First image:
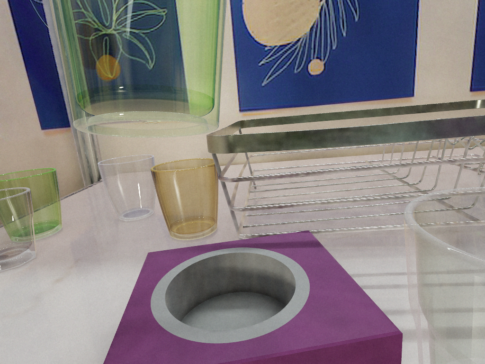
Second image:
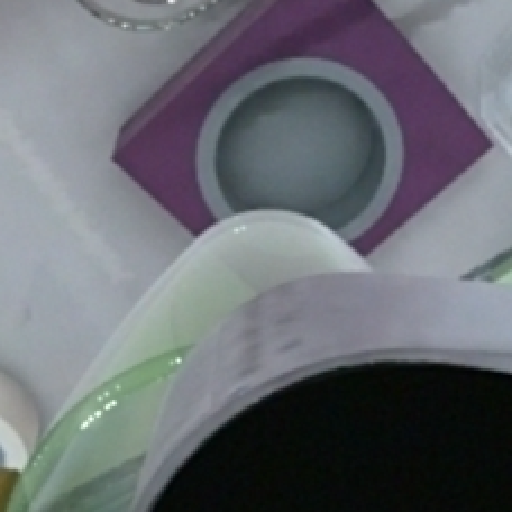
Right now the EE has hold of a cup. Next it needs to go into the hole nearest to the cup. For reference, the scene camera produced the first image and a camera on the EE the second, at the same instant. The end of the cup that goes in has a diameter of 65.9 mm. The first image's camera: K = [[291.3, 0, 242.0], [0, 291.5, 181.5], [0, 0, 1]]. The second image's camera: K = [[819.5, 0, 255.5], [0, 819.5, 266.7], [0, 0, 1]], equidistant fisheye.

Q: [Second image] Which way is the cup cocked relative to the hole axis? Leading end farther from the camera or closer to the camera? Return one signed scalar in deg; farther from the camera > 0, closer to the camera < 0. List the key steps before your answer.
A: Leading end at (268, 306)
10 mm back along its center line: (269, 317)
If it were straight, that would be at (271, 323)
The difference has a component of 5.8 px closer to the camera
At about 2.99 px/mm, that's 5.8 / 2.99 = 1.9 mm
Its back end leans asin(1.9 / 10) = 11° that way, so its leading end points farther from the camera
Answer: 11

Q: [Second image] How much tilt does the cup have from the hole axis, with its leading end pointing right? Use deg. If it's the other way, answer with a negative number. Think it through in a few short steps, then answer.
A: Leading end at (268, 306)
10 mm back along its center line: (269, 317)
If it were straight, that would be at (271, 323)
The difference has a component of 0.9 px left
At about 3.44 px/mm, that's 0.9 / 3.44 = 0.3 mm
Its back end leans asin(0.3 / 10) = 2° that way, so its leading end points right
Answer: 2

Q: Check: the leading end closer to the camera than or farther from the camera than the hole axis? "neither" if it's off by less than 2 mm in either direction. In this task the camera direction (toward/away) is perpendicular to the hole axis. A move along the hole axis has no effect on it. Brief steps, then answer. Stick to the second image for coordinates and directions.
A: The second image: leading end at (268, 306), hole at (301, 160)
The first image: leading end at (151, 130), hole at (230, 283)
Let g be the gap along the axis, d the offset away from the second image's camera, and s the offset to the right in the second image
s ≈ -24.1 mm
In the second image it looks 37.1 mm out along the axis: 0.34 g + 0.94 d + 0.11 s = 37.1
In the first image it looks 68.2 mm out along the axis: 0.84 g - 0.48 d - 0.24 s = 68.2
Solving: g = 81.6 mm, d = 12.8 mm
Answer: Farther

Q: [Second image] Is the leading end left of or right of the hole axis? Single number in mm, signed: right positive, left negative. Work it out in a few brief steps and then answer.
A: Leading end at (268, 306), hole at (301, 160)
Gap along the axis ≈ 81.6 mm
Pushed straight in, it lands at (250, 207)
Its miss has a component of 62.2 px left
Scale that way ≈ 2.57 px/mm
Offset = 62.2 / 2.57 = 24.2 mm
Answer: -24.2
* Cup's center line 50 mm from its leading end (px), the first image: (144, 15)
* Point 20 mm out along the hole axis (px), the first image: (226, 248)
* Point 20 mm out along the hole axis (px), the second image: (308, 177)
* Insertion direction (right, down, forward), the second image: [-0.07, -0.43, 0.90]
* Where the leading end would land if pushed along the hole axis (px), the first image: (177, 291)

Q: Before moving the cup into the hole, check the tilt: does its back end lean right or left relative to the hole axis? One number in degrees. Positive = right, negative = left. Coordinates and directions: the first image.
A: 5
